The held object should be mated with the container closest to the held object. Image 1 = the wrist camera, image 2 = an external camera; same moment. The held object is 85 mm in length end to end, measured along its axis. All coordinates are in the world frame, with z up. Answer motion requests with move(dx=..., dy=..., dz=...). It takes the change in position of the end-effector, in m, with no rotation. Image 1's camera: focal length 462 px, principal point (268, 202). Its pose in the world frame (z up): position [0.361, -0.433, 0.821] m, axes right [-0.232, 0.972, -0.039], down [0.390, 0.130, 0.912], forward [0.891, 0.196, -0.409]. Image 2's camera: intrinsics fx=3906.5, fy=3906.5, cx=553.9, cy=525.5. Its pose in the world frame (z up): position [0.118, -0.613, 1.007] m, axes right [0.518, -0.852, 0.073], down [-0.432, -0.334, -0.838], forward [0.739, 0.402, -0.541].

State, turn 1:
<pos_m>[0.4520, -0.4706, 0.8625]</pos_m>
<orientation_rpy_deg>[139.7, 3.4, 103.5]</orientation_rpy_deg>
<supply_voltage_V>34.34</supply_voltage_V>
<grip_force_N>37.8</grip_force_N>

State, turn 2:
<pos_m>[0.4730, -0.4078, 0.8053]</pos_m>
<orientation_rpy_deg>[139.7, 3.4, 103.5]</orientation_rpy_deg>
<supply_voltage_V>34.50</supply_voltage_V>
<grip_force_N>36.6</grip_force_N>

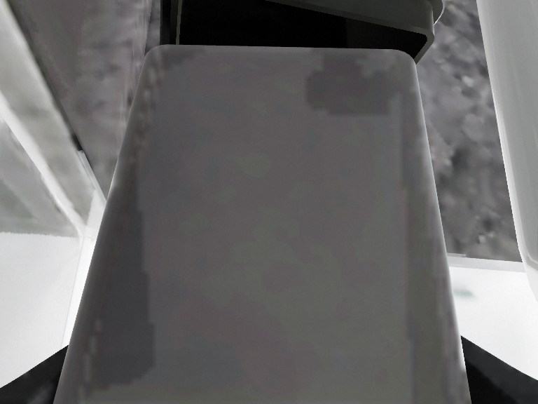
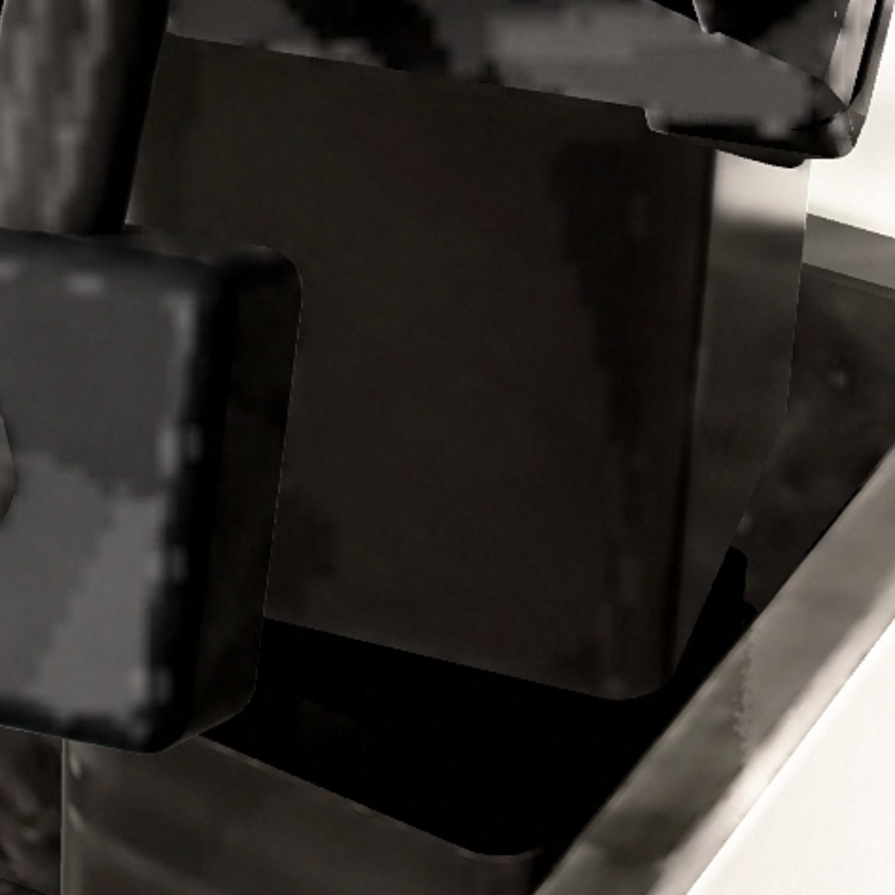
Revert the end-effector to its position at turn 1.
move(dx=-0.0210, dy=-0.0628, dz=0.0572)

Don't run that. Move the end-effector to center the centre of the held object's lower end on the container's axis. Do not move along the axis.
move(dx=-0.0146, dy=-0.0032, dz=0.0000)

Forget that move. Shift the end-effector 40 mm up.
move(dx=0.0000, dy=0.0000, dz=0.0400)
